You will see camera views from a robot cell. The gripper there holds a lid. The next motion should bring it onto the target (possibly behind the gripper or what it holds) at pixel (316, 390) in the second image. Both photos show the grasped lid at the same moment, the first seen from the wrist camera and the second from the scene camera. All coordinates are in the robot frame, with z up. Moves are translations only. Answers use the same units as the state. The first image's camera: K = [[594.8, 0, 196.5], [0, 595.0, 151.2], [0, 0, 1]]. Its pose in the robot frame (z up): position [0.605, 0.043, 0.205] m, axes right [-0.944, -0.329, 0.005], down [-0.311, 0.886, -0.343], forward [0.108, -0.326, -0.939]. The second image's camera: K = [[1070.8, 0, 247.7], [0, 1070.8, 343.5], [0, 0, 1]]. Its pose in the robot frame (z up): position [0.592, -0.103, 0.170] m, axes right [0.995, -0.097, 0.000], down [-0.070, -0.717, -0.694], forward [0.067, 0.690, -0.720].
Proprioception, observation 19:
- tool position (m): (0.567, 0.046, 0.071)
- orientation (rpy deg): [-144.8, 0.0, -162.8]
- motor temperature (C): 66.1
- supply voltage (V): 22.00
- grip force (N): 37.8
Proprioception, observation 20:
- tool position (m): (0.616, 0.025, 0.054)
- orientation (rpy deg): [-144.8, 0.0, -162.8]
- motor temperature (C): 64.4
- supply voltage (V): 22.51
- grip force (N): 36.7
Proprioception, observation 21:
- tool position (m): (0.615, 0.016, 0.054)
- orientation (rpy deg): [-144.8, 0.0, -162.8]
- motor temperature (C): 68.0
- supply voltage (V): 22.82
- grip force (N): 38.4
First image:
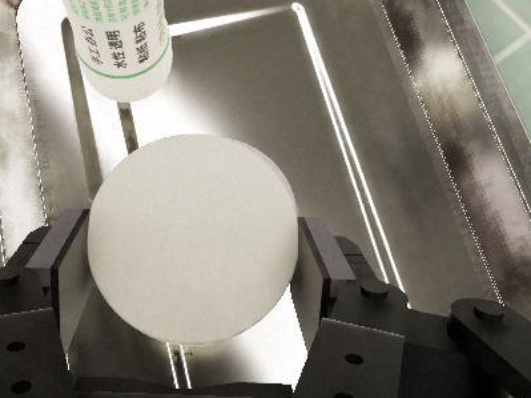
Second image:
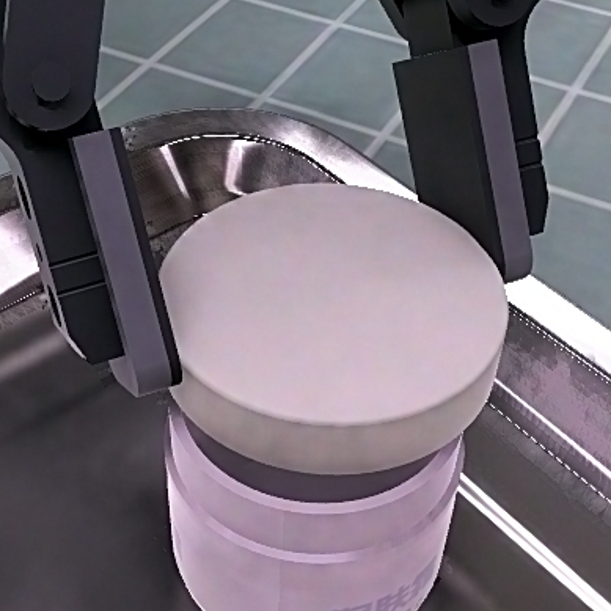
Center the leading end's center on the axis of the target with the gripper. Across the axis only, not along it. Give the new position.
(0.612, 0.007, 0.054)
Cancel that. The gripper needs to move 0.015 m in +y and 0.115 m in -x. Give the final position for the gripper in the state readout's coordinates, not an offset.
(0.500, 0.031, 0.054)
